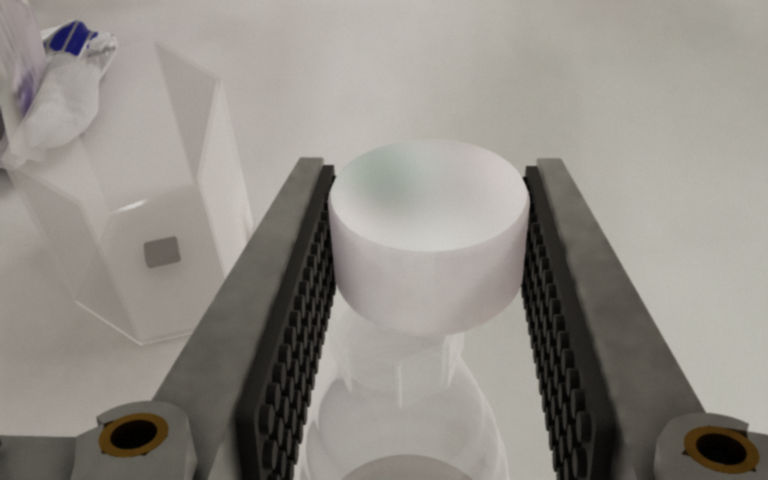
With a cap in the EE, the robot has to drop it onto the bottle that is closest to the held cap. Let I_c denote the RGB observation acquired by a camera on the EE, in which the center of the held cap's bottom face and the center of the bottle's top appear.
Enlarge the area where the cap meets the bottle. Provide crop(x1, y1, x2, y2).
crop(170, 90, 560, 480)
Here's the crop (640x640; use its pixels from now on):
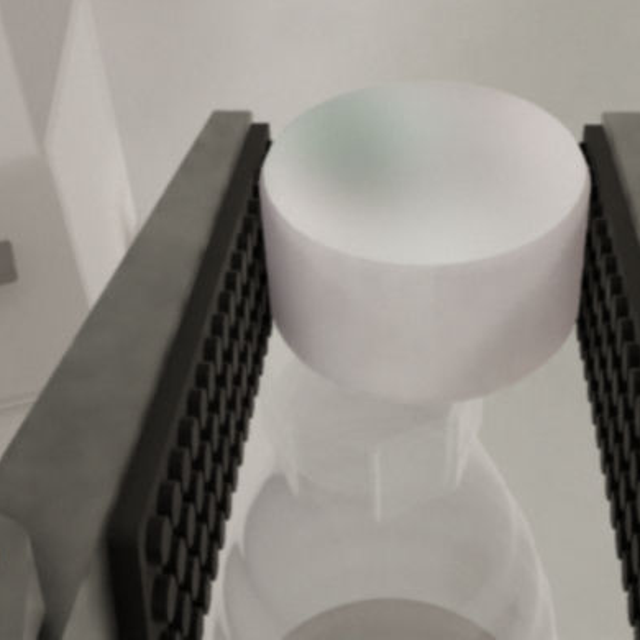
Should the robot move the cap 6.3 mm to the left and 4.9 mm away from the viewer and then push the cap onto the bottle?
Not yet. Tilt the cap's top 10° toward the viewer, pivoting on its lower end. Then make that move, and guide it straight on.
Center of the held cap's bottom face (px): [423, 304]
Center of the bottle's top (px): [368, 356]
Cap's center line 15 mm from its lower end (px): [423, 192]
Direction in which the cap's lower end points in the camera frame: [0.03, 0.79, 0.62]
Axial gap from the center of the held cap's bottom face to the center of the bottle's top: 15.9 mm
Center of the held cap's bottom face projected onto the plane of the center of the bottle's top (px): [422, 389]
